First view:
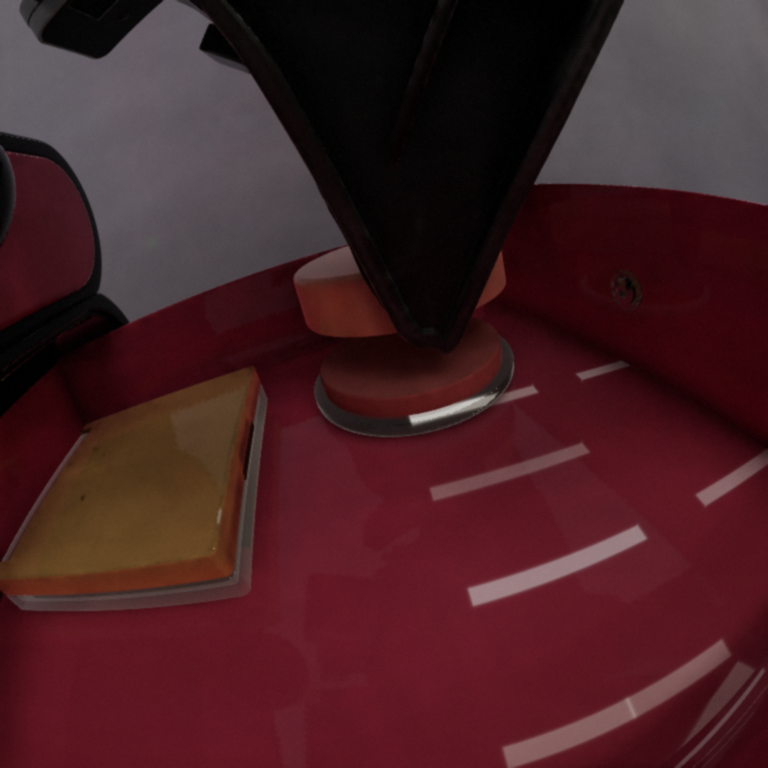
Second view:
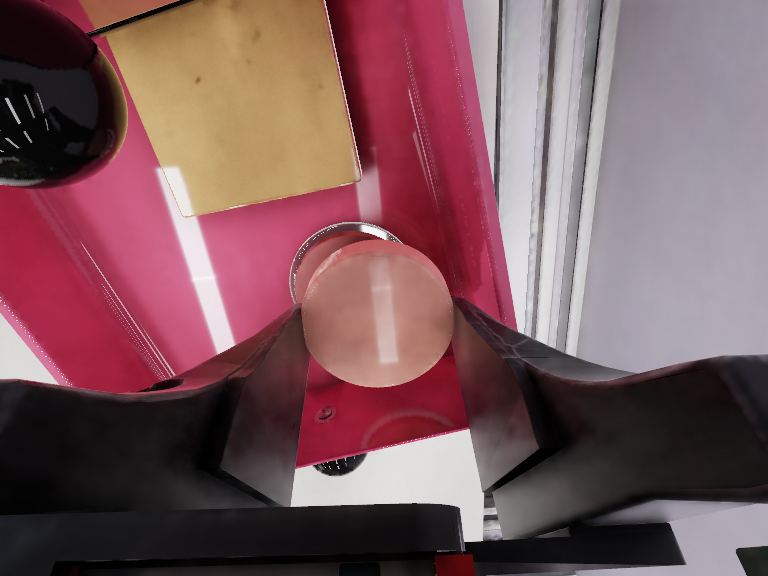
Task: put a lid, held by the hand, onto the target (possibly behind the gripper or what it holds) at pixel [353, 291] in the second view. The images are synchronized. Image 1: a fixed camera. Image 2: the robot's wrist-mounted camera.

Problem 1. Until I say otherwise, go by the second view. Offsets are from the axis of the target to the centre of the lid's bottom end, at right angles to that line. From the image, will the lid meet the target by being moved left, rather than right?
Yes

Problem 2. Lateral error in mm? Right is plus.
9.9 mm
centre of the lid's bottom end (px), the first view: (404, 293)
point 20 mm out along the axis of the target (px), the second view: (351, 315)
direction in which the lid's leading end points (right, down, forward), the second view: [-0.02, -0.40, 0.91]
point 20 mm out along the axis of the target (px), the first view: (391, 272)
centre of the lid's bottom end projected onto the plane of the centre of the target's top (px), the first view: (412, 330)
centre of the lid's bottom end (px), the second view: (377, 308)
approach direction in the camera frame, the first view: [0.22, 0.85, 0.48]
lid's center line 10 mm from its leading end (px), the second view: (377, 321)
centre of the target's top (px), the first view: (407, 345)

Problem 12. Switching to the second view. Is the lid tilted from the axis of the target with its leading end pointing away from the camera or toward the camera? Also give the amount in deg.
1° away

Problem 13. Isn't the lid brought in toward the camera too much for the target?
No

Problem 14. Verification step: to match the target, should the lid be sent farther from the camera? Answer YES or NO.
NO
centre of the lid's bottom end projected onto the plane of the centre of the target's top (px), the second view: (377, 295)

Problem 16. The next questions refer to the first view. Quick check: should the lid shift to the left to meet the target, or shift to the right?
It should shift to the left.
